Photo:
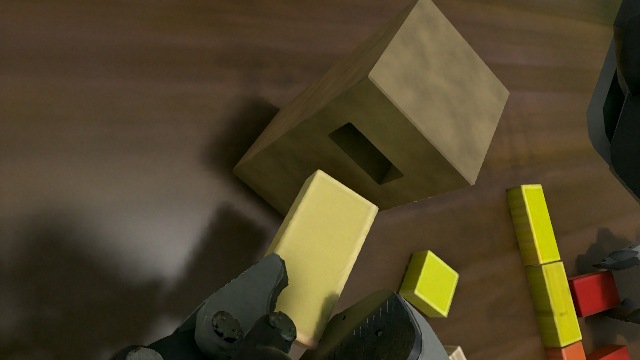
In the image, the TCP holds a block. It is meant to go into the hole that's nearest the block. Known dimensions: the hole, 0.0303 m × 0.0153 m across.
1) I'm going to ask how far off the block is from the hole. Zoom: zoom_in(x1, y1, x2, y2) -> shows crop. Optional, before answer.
zoom_in(160, 50, 470, 360)
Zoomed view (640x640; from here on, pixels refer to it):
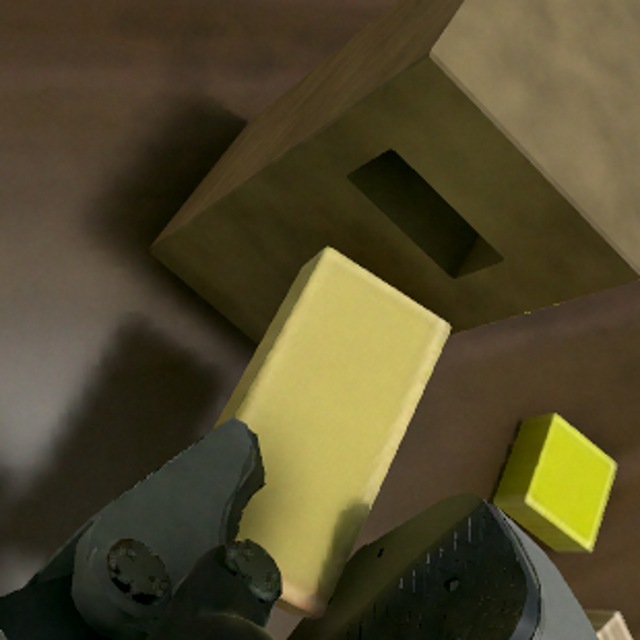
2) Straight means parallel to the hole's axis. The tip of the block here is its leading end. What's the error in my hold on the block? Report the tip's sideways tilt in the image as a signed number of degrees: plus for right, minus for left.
-4°
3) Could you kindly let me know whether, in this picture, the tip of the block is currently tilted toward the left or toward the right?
The tip is tilted toward the left.
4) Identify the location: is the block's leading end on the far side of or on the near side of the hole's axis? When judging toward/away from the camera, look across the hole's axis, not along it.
Far side
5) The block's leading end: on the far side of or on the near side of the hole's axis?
Far side
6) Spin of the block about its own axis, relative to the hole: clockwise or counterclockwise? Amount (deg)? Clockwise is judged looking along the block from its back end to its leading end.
10° counterclockwise
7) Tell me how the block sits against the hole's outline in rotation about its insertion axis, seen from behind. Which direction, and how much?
Counterclockwise, 10 degrees
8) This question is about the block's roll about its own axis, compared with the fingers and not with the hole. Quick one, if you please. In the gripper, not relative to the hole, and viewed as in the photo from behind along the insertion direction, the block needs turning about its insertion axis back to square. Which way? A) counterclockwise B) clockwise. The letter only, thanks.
B
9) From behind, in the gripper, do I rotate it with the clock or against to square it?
with
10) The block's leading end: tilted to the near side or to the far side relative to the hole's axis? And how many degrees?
6° to the near side
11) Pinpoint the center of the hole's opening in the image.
[424, 217]
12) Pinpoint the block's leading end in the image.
[376, 294]
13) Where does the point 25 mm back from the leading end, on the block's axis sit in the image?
[322, 403]
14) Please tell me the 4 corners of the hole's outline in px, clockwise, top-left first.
[344, 176], [392, 147], [506, 260], [453, 279]
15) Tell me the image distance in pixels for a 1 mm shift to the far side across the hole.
3.2
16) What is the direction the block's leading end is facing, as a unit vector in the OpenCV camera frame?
[0.43, -0.80, 0.43]
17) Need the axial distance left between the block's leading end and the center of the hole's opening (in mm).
8.8
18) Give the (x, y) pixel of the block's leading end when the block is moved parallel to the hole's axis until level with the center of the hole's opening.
[395, 262]
